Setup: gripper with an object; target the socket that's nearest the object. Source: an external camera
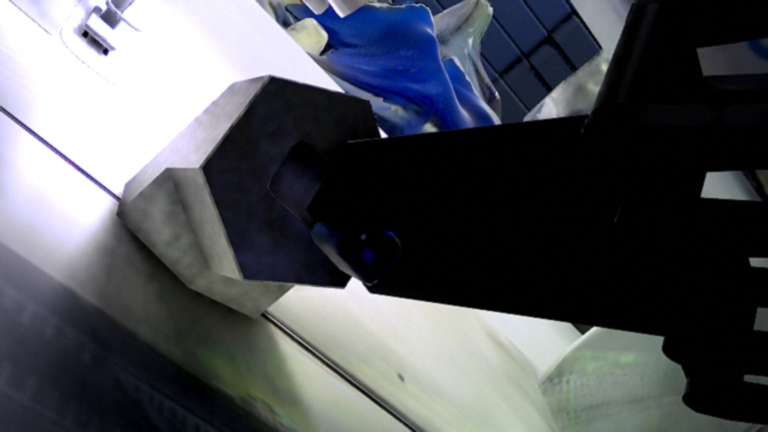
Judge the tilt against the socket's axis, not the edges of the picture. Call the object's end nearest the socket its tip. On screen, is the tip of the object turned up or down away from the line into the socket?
up
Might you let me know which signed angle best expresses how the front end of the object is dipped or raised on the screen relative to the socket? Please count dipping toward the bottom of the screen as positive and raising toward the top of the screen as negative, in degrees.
-9°
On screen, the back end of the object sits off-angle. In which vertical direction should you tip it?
Up
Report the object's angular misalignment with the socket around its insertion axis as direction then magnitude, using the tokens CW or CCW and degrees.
CW 5
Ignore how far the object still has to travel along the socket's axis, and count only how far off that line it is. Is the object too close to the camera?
No.
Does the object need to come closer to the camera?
Yes.
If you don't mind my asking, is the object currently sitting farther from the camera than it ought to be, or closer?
farther
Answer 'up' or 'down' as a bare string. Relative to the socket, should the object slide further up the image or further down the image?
up
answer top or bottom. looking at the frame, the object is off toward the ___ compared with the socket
bottom
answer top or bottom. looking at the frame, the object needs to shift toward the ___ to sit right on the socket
top
